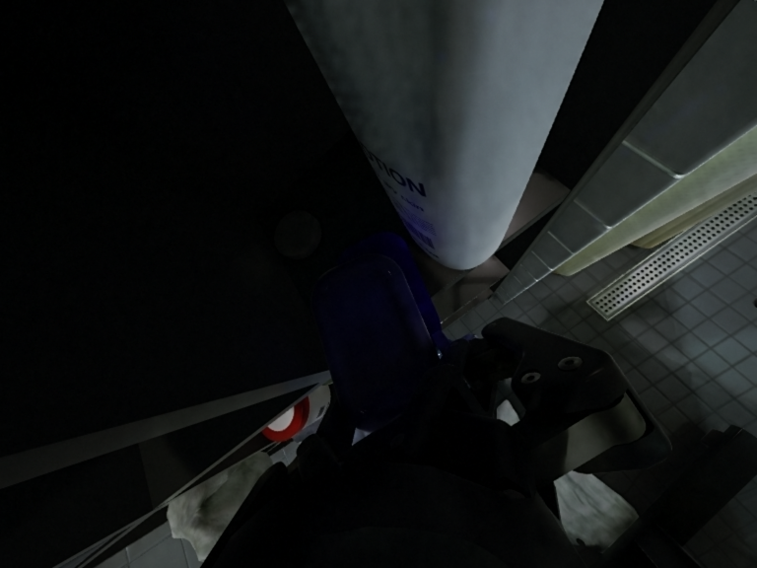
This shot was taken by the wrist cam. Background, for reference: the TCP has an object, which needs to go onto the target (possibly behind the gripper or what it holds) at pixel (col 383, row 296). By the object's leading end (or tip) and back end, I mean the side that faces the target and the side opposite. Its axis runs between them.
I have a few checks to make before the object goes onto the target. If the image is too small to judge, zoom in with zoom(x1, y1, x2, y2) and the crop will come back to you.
zoom(140, 110, 560, 530)
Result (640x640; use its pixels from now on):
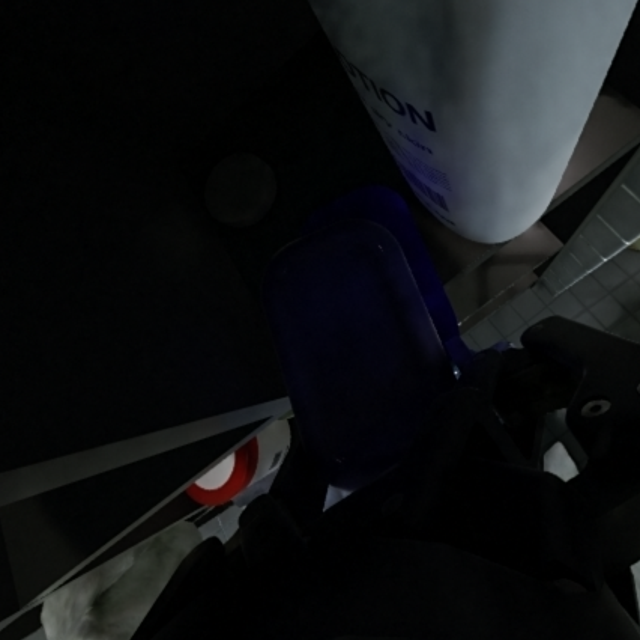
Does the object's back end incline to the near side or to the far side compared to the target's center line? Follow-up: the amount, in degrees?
6 degrees to the near side
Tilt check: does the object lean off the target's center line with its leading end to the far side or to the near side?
far side
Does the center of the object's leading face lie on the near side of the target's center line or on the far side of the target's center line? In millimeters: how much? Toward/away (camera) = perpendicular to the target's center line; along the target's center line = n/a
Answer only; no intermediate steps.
11.3 mm to the near side
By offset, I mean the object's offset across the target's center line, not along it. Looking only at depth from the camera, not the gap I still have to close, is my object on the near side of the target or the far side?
It's on the near side.
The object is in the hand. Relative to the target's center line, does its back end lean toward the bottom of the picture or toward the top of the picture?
up
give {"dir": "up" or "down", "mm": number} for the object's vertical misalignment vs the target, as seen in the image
{"dir": "down", "mm": 29.9}
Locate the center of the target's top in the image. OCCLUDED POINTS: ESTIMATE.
[371, 284]
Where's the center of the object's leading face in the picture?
[354, 345]
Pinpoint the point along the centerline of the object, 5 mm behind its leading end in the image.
[352, 345]
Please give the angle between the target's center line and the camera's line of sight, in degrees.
19
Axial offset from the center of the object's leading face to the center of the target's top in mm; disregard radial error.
35.9 mm
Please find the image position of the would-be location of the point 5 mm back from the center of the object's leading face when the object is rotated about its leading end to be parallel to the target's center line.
[350, 345]
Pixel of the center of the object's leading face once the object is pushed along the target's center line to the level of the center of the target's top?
[378, 345]
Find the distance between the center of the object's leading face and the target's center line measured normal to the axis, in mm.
32.0
